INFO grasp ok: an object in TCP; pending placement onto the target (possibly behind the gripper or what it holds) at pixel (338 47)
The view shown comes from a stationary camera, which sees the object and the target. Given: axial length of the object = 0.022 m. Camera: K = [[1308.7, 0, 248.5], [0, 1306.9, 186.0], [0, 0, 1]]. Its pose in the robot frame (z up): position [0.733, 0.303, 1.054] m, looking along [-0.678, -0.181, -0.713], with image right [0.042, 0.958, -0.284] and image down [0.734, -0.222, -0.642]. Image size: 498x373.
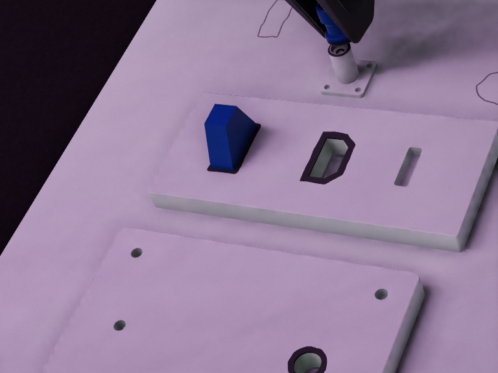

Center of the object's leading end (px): (345, 35)
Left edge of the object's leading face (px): (327, 42)
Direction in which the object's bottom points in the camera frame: [0.37, 0.76, 0.53]
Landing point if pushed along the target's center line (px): (346, 40)
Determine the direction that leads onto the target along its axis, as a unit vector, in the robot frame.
[0.00, 0.00, -1.00]
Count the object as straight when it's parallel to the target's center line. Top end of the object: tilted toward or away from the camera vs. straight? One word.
away
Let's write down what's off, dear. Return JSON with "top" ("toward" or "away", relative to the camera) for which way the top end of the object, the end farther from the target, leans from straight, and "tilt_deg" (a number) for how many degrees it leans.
{"top": "away", "tilt_deg": 13}
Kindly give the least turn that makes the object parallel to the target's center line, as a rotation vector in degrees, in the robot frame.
[-5, 13, 0]
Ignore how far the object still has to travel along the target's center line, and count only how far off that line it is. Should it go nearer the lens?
Yes
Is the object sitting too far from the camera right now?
Yes
